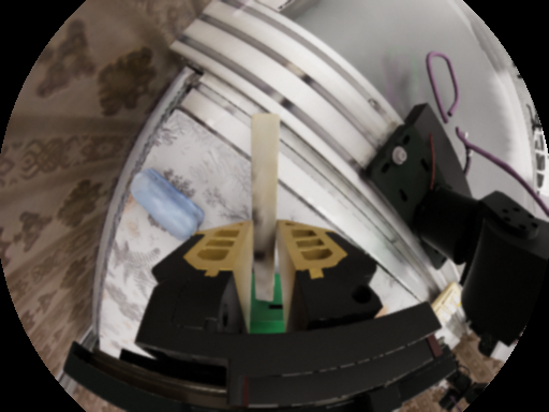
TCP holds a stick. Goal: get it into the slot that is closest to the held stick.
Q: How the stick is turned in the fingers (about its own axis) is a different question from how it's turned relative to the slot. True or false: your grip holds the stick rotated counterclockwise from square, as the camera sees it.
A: False
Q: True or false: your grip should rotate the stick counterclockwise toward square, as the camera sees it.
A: True
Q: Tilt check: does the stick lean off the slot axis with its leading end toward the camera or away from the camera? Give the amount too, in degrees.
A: away, 8°
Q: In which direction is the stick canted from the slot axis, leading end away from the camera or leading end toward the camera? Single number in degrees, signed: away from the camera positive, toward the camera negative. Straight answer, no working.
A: 8
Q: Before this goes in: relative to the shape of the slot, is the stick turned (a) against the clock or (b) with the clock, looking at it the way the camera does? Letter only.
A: b
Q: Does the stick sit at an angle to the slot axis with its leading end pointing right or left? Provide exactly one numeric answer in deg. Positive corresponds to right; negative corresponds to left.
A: 1
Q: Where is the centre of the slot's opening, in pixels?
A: (279, 306)
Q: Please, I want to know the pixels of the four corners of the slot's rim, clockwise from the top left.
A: (270, 304), (288, 304), (289, 308), (270, 308)
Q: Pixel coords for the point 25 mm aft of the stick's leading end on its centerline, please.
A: (264, 278)
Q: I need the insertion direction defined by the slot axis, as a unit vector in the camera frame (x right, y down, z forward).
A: [-0.04, 0.96, 0.28]
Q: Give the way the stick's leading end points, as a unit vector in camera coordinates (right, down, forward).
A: [-0.03, 0.91, 0.42]
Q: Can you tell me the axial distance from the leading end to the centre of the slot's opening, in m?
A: 0.007 m
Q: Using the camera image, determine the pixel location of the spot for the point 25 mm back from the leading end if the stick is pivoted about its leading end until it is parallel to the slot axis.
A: (265, 275)
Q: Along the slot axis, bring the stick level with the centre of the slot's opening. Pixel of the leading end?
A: (264, 305)
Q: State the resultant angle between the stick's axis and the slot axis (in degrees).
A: 8°
